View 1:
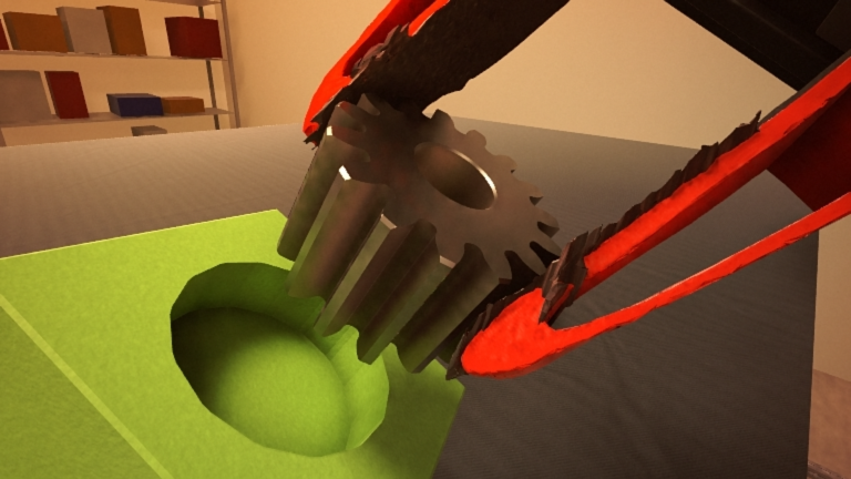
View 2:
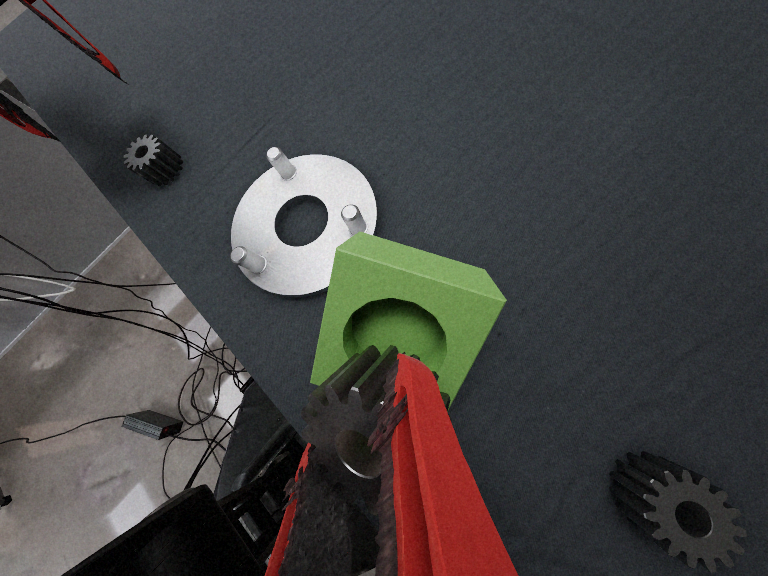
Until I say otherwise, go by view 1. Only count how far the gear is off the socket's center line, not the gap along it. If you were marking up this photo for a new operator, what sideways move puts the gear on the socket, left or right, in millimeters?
Left, 5 mm

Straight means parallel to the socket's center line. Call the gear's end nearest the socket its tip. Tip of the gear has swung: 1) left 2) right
2

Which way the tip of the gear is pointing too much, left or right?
It points too much to the right.

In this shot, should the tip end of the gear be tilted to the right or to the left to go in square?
It should be tilted to the left.

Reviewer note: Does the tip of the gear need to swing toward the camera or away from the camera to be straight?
The tip needs to swing 17° toward the camera.

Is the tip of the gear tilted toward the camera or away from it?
away

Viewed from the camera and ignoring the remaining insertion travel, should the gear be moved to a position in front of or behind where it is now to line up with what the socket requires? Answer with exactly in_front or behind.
in_front
